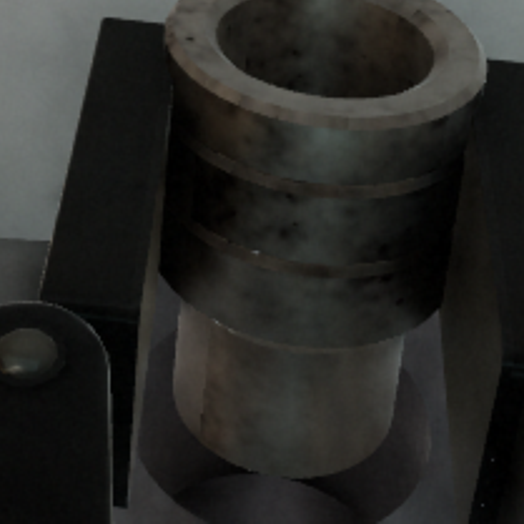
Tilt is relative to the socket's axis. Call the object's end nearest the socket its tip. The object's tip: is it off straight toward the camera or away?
Toward, by 3.0°.
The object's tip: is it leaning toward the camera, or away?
toward
